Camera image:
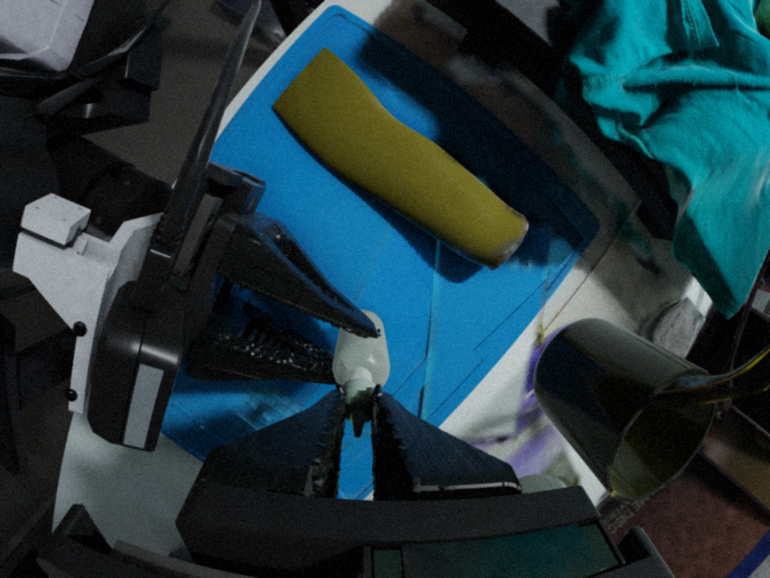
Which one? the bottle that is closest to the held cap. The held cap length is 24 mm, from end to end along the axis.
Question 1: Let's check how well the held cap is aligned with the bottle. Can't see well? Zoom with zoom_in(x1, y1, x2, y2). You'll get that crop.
zoom_in(300, 350, 410, 460)
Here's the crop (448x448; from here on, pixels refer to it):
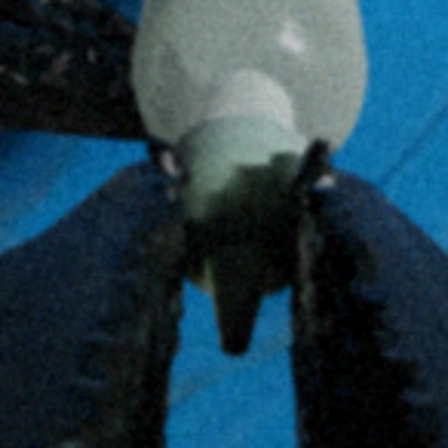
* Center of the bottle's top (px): (240, 156)
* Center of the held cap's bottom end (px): (242, 171)
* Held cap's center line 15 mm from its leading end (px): (238, 277)
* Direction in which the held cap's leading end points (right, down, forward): [-0.03, -0.41, 0.91]
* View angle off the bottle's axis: 28°
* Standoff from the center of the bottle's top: 3.2 mm
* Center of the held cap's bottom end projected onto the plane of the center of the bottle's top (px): (242, 156)
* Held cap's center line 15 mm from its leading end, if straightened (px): (239, 249)

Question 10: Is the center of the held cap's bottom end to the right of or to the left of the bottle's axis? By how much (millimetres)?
Right, 0.2 mm

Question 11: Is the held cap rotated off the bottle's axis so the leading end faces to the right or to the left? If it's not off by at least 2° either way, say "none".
none

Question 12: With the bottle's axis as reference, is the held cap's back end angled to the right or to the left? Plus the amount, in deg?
0°

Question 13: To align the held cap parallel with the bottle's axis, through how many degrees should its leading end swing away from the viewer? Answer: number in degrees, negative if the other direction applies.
12

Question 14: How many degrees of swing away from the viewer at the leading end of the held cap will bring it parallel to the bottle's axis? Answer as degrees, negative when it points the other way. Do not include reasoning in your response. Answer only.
12
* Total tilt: 12°
